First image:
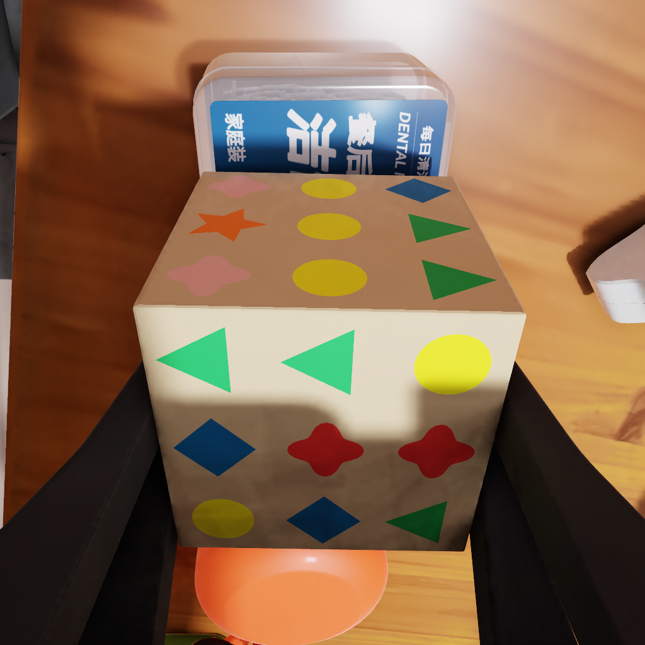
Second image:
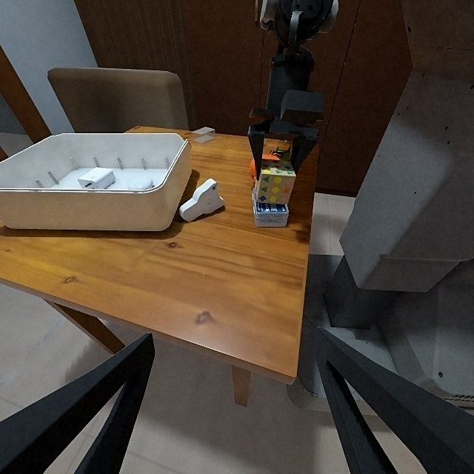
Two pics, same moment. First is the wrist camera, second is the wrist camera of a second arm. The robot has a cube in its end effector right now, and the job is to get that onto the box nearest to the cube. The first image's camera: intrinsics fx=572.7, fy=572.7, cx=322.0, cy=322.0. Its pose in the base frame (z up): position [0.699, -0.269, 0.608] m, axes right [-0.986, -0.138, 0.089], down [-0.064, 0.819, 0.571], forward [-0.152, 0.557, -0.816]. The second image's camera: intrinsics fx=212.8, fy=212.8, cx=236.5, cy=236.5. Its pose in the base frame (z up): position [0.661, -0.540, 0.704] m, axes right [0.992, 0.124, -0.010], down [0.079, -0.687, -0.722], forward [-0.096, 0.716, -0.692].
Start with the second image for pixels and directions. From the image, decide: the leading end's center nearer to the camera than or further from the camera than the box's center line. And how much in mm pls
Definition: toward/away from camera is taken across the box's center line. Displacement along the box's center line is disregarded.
further, 0.6 mm

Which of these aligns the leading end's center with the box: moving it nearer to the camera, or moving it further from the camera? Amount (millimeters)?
nearer, 0.6 mm

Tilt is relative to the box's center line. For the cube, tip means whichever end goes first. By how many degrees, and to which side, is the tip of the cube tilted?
5.4° to the left

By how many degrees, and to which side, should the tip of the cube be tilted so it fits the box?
5.4° to the right

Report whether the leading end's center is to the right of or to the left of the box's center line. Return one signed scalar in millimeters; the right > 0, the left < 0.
0.4

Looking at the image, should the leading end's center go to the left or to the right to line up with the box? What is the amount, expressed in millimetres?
left, 0.4 mm

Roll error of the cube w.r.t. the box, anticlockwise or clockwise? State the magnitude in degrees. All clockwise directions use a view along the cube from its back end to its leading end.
clockwise, 0.3°
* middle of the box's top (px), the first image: x=324, y=263
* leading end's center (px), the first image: x=325, y=282
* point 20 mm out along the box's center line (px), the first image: x=332, y=306
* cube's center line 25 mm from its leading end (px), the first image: x=325, y=342
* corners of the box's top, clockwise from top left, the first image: x=188, y=79, x=462, y=78, x=417, y=389, x=223, y=399
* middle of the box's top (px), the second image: x=269, y=198
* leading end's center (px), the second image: x=270, y=194
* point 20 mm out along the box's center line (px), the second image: x=270, y=189
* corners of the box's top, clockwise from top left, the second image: x=252, y=186, x=281, y=186, x=289, y=213, x=255, y=213
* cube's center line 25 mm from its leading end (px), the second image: x=273, y=182
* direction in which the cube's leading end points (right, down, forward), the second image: [-0.08, 0.71, 0.70]
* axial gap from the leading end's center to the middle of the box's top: 8.4 mm
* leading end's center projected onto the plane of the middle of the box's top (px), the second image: x=270, y=198
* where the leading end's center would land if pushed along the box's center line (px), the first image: x=322, y=265
